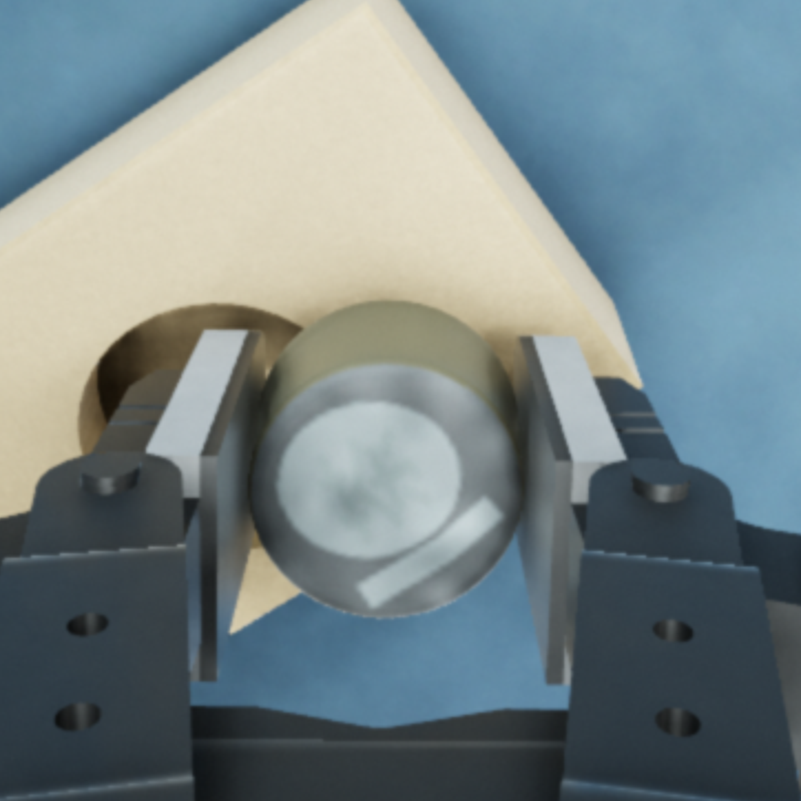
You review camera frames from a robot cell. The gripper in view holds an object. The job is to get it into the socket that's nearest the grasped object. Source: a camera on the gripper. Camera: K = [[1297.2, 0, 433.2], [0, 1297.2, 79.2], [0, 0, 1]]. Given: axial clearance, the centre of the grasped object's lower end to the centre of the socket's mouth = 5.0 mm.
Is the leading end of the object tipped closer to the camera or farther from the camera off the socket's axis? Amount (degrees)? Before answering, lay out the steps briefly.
If it were straight, the object would be seen about 32° from end-on
It's seen about 24° from end-on
Its back end leans 32 - 24 = 8° closer to the camera, so its leading end points farther from the camera
Answer: 8° farther

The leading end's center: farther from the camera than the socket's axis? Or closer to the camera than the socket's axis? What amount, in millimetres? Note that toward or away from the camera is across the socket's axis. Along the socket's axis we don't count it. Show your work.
Leading end at x=388, y=423, socket at x=221, y=431
Gap along the axis ≈ 5.0 mm
Pushed straight in, it lands at x=388, y=401
Its miss has a component of 46.1 px closer to the camera
Scale that way ≈ 7.17 px/mm
Offset = 46.1 / 7.17 = 6.4 mm
Answer: 6.4 mm closer

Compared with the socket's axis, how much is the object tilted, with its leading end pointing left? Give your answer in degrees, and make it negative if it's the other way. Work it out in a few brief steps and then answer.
Leading end at x=388, y=423
10 mm back along its center line: x=387, y=461
If it were straight, that would be at x=388, y=473
The difference has a component of 2.0 px left
At about 8.99 px/mm, that's 2.0 / 8.99 = 0.2 mm
Its back end leans asin(0.2 / 10) = 1° that way, so its leading end points right
Answer: -1
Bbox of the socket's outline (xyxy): [78, 303, 363, 551]
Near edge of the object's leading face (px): x=404, y=299
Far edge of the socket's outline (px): x=210, y=551
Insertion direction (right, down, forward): [-0.03, -0.30, 0.95]
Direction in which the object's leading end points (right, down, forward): [-0.03, -0.16, 0.99]
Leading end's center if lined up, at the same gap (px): x=216, y=454
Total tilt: 8°
